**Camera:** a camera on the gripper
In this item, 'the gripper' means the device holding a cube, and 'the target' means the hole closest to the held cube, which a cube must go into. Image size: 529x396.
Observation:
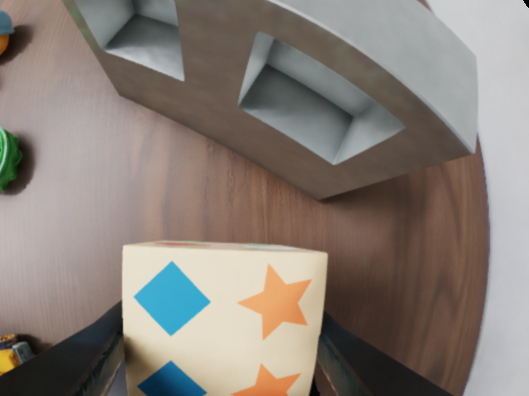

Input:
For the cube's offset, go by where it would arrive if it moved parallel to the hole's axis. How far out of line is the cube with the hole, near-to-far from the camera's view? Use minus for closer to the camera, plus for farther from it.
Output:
+2.1 mm
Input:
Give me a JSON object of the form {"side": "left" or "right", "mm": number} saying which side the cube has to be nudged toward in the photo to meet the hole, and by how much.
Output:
{"side": "right", "mm": 3.5}
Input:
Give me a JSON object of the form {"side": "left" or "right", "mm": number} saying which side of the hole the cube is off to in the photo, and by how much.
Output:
{"side": "left", "mm": 3.5}
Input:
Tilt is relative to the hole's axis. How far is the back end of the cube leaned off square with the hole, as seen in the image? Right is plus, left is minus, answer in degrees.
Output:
27°
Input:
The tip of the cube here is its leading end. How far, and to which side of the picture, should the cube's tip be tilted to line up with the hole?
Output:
27° to the right
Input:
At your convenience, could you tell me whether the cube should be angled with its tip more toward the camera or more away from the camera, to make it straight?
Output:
Away
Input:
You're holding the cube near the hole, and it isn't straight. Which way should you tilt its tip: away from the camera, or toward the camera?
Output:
away
